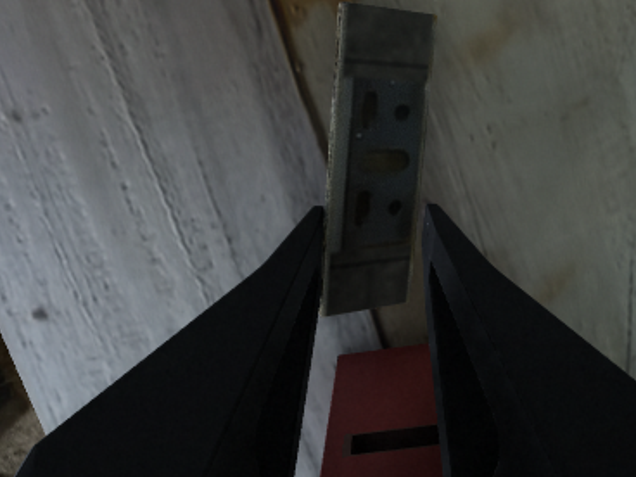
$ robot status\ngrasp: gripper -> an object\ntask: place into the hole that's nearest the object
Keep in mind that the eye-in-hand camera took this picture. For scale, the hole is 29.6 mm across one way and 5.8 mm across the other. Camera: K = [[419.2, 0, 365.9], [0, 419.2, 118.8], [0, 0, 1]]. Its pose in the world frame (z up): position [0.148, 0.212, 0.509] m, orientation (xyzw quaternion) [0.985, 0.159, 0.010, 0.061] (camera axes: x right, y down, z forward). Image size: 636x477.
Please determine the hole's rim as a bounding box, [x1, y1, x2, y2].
[350, 421, 464, 455]

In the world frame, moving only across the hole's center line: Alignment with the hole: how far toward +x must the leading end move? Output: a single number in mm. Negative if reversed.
4.9

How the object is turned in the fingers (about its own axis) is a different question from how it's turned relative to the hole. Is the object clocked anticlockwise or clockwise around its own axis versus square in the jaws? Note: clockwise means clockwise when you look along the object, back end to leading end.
anticlockwise

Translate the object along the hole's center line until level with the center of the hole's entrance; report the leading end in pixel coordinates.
[383, 406]

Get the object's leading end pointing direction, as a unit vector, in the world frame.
[0.24, -0.97, 0.00]

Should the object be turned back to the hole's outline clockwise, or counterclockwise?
clockwise

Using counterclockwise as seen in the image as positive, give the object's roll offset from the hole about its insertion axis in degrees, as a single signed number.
25

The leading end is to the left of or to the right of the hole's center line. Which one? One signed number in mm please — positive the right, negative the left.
-4.6

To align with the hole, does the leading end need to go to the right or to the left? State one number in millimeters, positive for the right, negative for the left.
4.6

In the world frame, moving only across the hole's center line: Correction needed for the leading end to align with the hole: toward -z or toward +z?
+z

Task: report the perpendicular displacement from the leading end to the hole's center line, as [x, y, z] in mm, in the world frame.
[4.9, 2.6, 11.4]

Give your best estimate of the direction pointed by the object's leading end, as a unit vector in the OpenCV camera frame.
[-0.08, 0.99, 0.13]

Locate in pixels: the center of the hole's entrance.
[406, 438]

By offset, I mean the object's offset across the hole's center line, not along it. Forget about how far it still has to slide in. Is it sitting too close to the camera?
No

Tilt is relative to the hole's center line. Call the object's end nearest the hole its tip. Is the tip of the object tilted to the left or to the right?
The tip is tilted to the left.

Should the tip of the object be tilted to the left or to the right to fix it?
The tip should be tilted to the right.

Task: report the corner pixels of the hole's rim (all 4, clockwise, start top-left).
[352, 435], [460, 421], [464, 441], [350, 455]

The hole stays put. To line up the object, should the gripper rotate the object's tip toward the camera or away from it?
Rotate the tip 2° toward the camera.

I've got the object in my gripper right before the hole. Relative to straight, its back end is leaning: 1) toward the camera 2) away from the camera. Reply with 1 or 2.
1

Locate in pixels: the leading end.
[365, 307]

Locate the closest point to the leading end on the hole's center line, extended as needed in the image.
[386, 328]

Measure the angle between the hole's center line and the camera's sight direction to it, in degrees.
46
